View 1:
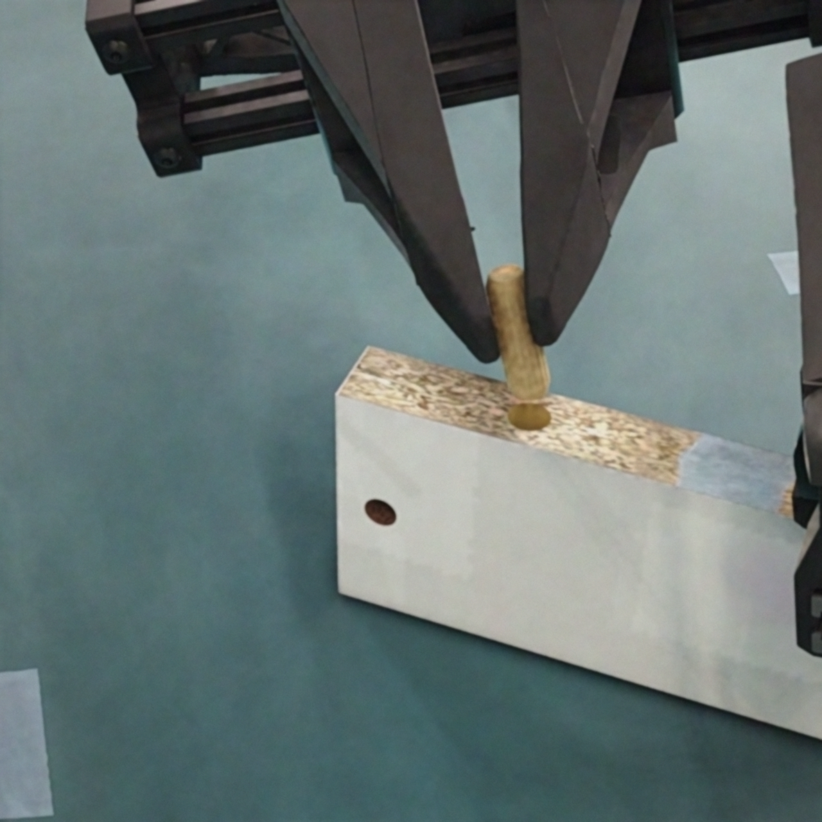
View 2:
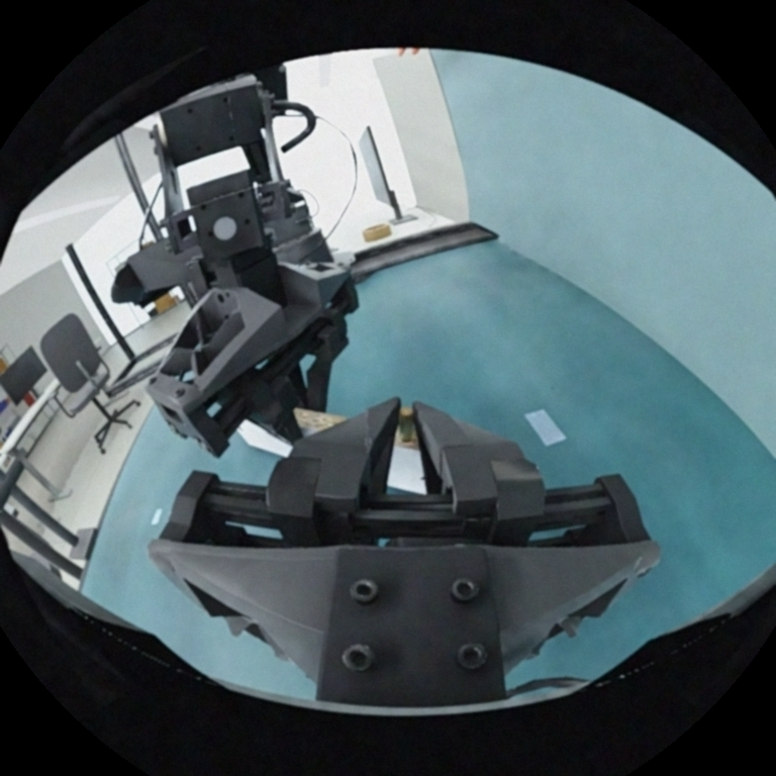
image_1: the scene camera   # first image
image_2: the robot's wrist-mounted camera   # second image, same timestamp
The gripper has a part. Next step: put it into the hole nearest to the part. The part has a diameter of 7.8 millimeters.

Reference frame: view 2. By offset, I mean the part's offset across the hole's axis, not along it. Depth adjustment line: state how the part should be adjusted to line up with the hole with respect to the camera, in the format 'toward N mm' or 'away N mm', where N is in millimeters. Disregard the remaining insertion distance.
away 1.7 mm
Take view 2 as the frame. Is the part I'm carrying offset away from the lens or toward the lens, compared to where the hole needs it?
It's offset toward the lens.
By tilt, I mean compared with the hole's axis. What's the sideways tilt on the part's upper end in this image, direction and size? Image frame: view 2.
Right, 11°
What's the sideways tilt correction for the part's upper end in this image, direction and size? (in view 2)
Left, 11°
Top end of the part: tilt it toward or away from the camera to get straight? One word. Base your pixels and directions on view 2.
away
